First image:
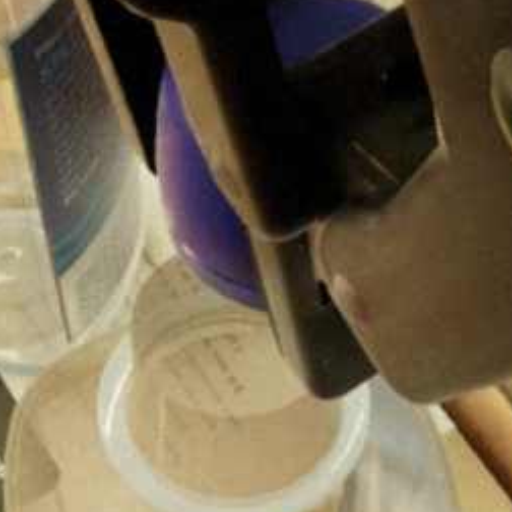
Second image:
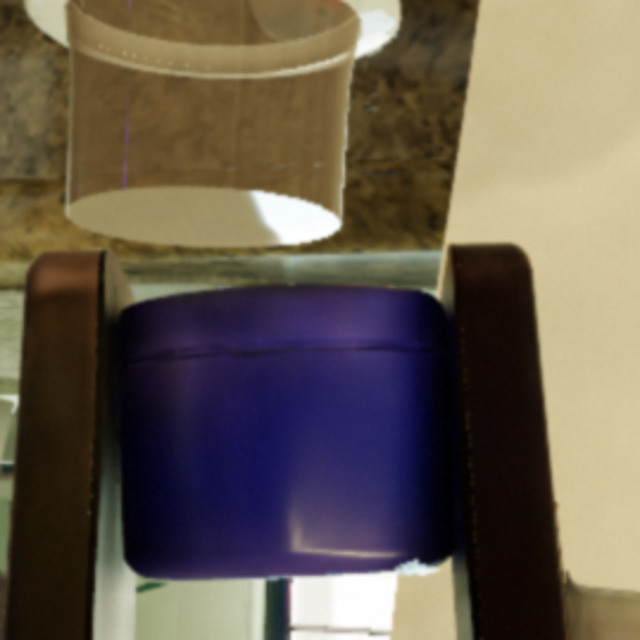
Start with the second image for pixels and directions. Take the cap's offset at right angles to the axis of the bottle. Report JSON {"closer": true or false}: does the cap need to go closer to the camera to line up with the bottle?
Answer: {"closer": true}
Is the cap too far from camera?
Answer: Yes
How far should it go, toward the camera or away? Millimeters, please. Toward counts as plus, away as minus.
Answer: +11.3 mm
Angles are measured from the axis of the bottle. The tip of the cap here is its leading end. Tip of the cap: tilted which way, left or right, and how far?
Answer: 4° to the left
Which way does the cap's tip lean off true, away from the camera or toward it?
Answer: Toward
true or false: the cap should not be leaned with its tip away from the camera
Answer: false
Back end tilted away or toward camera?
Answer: away
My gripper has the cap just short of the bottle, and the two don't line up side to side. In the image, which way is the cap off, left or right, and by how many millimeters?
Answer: Right, 6.9 mm
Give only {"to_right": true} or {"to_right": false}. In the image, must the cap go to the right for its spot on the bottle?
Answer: {"to_right": false}
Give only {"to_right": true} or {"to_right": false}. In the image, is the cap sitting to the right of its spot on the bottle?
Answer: {"to_right": true}
